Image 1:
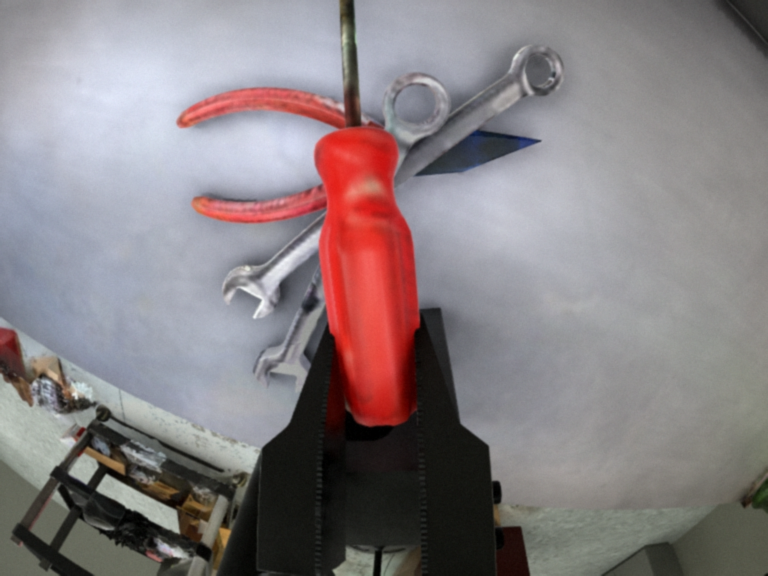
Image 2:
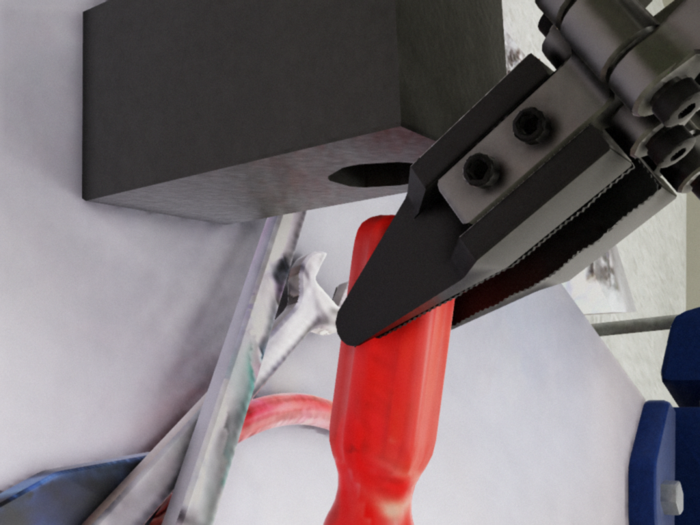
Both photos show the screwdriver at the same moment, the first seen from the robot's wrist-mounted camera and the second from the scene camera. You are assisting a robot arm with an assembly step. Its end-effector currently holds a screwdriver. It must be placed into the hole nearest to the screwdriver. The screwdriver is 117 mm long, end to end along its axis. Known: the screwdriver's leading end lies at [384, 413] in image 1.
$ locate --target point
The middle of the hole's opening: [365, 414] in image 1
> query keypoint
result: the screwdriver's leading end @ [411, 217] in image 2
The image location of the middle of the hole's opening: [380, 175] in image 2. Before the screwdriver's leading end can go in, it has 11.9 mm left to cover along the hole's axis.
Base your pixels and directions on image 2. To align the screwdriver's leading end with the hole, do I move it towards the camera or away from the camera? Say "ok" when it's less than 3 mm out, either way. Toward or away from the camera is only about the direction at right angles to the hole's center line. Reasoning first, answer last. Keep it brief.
Image 2: leading end at [411, 217], hole at [380, 175]
Image 1: leading end at [384, 413], hole at [365, 414]
Let g be the gap along the axis, d the offset away from image 2's camera, and s the offset to the right in image 2
s ≈ 6.0 mm
In image 2 it looks 8.5 mm out along the axis: 0.97 g + 0.23 d = 8.5
In image 1 it looks 4.9 mm across the axis (right is positive): -0.72 d - 0.69 s = 4.9
Solving: g = 11.7 mm, d = -12.6 mm
So: Away

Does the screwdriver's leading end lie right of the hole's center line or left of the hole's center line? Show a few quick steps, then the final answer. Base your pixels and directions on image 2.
Leading end at [411, 217], hole at [380, 175]
Gap along the axis ≈ 11.9 mm
Pushed straight in, it lands at [408, 158]
Its miss has a component of 29.2 px right
Scale that way ≈ 4.86 px/mm
Offset = 29.2 / 4.86 = 6.0 mm
So: Right

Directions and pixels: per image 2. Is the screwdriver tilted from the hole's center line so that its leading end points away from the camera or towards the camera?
Towards

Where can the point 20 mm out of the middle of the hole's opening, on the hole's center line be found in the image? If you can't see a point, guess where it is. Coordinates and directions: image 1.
[355, 363]

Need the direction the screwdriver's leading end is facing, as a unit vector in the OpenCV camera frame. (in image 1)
[0.10, 0.97, 0.22]

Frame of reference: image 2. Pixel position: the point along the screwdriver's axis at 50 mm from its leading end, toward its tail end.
[375, 470]

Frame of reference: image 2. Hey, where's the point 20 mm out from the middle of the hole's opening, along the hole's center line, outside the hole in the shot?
[384, 268]

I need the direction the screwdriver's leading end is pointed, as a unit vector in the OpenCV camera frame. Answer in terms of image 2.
[0.14, -0.99, 0.00]

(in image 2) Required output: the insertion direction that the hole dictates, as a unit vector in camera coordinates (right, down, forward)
[-0.04, -0.99, 0.13]

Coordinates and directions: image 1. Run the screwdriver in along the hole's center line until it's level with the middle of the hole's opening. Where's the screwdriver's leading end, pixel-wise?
[389, 442]

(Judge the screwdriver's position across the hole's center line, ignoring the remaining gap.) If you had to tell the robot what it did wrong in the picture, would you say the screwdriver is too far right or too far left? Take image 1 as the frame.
I'd say it's too far right.

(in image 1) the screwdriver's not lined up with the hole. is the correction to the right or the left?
to the left

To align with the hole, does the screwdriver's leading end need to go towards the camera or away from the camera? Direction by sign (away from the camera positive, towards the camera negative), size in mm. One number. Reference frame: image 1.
12.9

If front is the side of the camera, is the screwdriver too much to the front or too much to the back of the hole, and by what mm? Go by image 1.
Too much to the front, 12.9 mm.

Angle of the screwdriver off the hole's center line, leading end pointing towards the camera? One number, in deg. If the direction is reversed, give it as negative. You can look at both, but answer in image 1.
12
